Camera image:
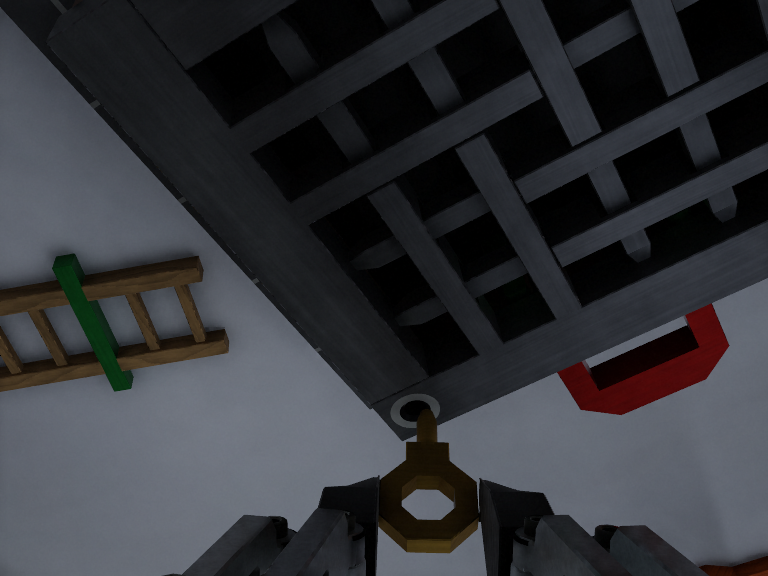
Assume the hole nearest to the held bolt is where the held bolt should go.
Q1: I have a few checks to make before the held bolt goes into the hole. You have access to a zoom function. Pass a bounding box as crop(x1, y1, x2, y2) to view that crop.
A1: crop(330, 360, 470, 500)
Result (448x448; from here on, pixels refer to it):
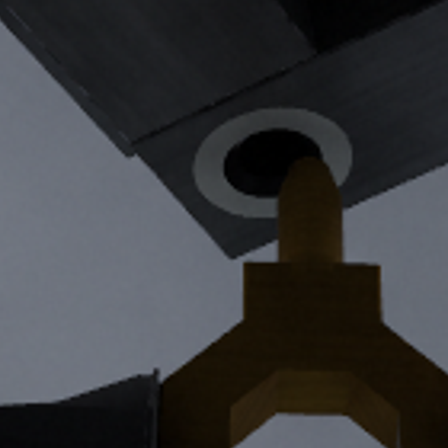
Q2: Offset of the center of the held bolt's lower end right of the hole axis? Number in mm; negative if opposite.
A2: 3
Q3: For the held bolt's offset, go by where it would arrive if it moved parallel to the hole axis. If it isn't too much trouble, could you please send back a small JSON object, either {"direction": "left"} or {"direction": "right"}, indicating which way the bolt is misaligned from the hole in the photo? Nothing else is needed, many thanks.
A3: {"direction": "right"}
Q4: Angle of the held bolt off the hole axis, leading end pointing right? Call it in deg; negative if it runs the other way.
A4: 6.8
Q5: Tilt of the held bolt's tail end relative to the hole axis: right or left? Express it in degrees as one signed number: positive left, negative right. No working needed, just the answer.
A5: 6.8
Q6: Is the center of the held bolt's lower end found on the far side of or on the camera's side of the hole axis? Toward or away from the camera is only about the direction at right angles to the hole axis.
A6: Camera's side
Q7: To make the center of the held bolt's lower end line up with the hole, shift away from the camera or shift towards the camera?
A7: Away
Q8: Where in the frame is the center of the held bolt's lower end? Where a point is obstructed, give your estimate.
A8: [309, 168]
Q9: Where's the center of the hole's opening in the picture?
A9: [272, 163]
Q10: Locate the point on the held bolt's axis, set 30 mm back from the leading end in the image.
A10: [313, 436]
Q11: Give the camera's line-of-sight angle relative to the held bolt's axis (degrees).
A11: 47.6°
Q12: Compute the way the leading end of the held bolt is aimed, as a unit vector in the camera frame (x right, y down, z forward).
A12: [0.03, -0.63, 0.77]
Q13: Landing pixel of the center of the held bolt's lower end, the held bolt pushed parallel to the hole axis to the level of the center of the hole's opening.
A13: [304, 141]
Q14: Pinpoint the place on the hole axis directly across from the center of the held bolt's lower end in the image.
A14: [277, 190]
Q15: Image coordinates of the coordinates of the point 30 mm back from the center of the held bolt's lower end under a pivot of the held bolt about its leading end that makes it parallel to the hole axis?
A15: [356, 434]
